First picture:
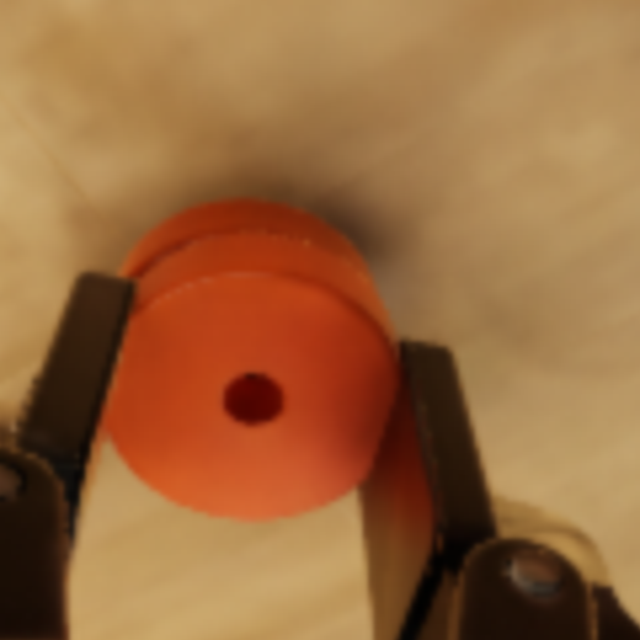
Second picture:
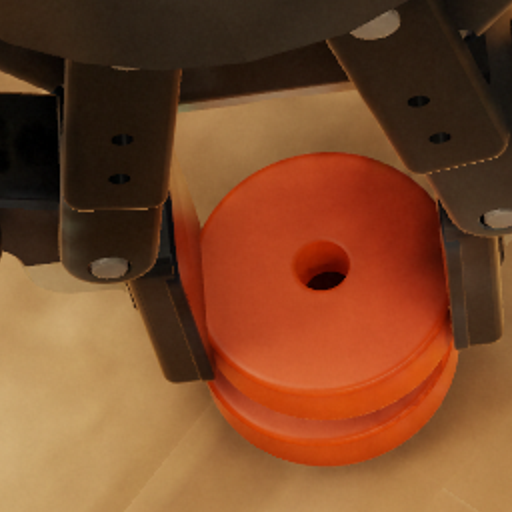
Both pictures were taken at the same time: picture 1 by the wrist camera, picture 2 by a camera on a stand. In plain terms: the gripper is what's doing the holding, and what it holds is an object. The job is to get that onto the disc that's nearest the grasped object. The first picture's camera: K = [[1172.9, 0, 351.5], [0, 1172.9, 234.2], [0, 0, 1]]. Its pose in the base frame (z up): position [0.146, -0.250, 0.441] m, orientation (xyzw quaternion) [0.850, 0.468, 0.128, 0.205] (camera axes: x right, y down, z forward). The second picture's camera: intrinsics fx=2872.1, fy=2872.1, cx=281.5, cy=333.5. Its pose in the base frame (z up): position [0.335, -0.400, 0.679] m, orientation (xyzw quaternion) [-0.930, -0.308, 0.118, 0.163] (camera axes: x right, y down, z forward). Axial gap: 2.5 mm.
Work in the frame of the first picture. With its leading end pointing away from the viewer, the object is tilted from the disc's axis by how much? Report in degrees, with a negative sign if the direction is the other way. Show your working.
If it were straight, the object would be seen about 34° from end-on
It's seen about 33° from end-on
Its back end leans 34 - 33 = 1° toward the viewer, so its leading end points away from the viewer
Final answer: 1
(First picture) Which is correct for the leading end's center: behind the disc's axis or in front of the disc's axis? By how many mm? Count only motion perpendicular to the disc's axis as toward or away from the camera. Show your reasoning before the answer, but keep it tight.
The first picture: leading end at (255, 357), disc at (242, 356)
The second picture: leading end at (330, 300), disc at (323, 321)
Let g be the gap along the axis, d the offset away from the first picture's camera, and s the offset to the right in the first picture
s ≈ 1.6 mm
In the first picture it looks 0.0 mm out along the axis: 0.56 g + 0.83 d - 0.01 s = 0.0
In the second picture it looks 2.5 mm out along the axis: 0.39 g - 0.92 d - 0.01 s = 2.5
Solving: g = 2.5 mm, d = -1.7 mm
Final answer: 1.7 mm in front
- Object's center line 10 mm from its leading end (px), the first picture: (252, 403)
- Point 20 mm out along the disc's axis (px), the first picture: (232, 455)
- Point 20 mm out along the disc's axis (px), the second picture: (307, 263)
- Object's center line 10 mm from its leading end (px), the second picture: (322, 270)
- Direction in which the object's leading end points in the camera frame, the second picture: [0.11, 0.40, 0.91]
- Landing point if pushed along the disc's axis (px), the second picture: (331, 307)
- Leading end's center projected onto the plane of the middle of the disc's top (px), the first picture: (256, 347)
